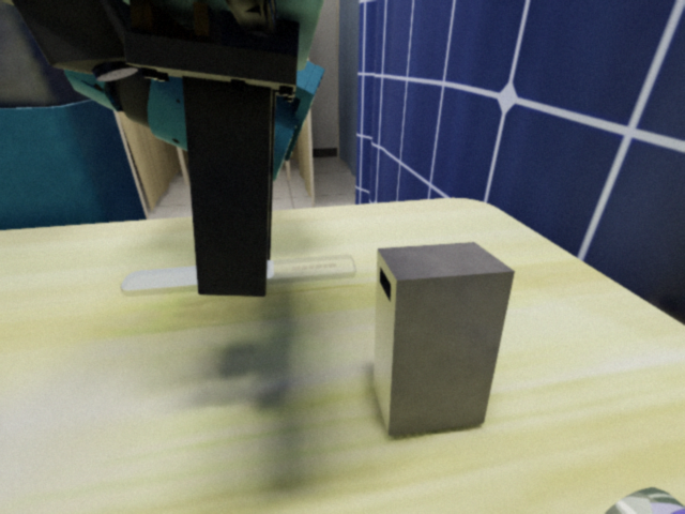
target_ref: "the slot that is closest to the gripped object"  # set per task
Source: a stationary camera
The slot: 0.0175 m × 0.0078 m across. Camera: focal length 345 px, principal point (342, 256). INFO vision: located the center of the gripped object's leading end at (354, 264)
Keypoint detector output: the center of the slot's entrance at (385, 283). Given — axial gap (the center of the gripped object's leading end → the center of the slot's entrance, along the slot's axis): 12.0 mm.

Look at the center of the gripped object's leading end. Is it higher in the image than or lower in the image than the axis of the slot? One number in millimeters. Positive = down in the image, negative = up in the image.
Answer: -8
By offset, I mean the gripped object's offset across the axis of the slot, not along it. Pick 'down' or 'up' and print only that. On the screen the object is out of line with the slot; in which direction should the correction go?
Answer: down
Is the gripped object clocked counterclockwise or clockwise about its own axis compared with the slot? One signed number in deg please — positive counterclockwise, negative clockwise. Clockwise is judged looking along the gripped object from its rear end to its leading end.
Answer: -13
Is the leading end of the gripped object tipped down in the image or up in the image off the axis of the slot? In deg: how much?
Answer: up, 1°
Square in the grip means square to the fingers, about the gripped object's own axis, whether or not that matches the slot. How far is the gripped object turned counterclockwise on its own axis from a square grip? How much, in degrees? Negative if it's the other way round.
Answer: -14
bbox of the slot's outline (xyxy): [379, 266, 391, 302]
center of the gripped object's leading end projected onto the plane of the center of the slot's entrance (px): (382, 262)
